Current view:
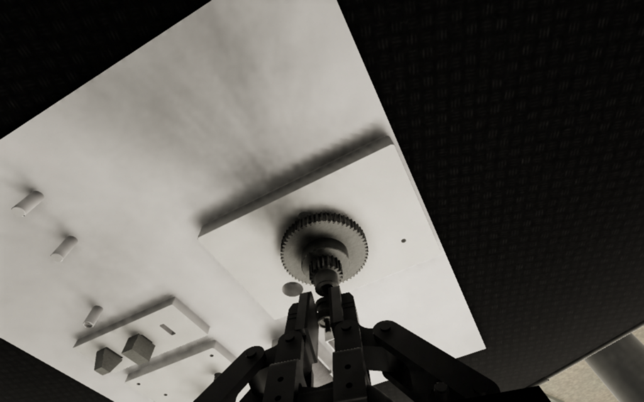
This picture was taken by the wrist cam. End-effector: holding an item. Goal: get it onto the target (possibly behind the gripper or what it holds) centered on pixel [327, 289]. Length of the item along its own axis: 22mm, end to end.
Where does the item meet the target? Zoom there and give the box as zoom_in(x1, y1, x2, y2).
zoom_in(280, 250, 380, 350)
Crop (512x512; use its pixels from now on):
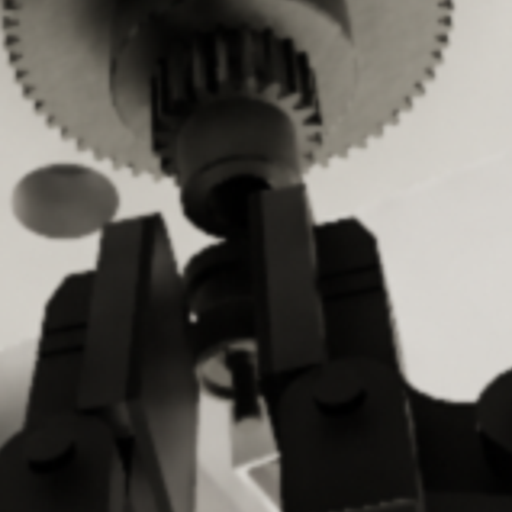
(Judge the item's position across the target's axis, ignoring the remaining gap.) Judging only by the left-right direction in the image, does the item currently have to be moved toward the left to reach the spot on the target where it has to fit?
No
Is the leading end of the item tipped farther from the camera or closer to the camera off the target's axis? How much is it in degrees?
Closer, 2°
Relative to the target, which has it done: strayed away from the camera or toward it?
away
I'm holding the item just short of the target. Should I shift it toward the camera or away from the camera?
I should shift it toward the camera.
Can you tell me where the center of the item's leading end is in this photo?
x=235, y=273
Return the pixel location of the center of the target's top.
x=242, y=201
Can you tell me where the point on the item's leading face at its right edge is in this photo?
x=289, y=268
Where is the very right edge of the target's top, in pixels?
x=305, y=196
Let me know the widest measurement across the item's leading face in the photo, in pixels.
109 px
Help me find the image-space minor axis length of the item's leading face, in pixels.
70 px
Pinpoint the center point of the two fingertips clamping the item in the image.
x=223, y=304
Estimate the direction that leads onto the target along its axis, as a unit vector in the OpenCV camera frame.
[-0.05, -0.55, 0.84]
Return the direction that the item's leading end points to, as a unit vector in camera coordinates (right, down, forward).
[-0.06, -0.57, 0.82]
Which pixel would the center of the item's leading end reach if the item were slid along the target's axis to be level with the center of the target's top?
x=233, y=256
